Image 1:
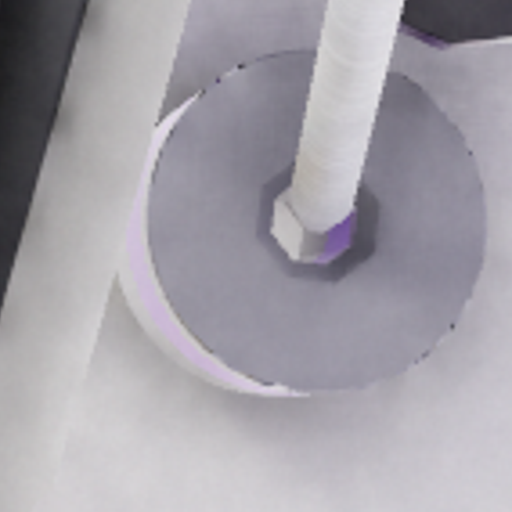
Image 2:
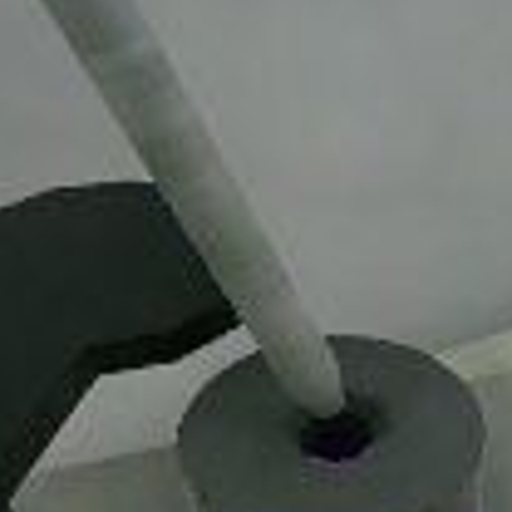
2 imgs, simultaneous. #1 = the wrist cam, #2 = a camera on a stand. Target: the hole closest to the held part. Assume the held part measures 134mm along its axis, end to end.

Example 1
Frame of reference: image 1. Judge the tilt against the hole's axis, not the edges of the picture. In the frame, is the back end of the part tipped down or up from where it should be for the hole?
up

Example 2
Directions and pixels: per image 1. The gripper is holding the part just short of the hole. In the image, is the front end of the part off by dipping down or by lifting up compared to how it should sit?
down

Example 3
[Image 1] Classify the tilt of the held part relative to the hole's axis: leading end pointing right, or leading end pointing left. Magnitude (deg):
4.5 degrees right

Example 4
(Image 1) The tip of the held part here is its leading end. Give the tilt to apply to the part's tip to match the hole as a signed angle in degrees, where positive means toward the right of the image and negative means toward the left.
-4.5°

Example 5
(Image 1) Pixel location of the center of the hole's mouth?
(318, 220)

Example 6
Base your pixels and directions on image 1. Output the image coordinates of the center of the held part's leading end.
(317, 218)

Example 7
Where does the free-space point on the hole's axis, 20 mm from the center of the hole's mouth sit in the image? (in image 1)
(368, 202)

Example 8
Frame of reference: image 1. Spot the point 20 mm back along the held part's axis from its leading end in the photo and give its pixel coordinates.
(341, 108)

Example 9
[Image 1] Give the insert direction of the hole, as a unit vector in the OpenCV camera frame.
[-0.08, 0.15, 0.99]

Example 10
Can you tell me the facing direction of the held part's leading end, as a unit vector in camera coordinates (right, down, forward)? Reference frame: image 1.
[0.00, 0.48, 0.88]

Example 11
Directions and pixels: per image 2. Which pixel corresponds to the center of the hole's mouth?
(335, 424)

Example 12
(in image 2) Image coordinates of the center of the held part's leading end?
(331, 409)

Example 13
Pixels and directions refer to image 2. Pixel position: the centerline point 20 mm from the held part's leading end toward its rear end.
(215, 213)

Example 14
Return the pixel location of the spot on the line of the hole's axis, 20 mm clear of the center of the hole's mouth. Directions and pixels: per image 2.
(315, 230)

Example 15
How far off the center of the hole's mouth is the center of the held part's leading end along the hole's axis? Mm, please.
2 mm

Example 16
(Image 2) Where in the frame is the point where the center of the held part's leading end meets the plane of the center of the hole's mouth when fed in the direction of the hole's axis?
(333, 428)

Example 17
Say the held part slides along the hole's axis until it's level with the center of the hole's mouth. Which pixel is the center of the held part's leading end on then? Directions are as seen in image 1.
(311, 219)
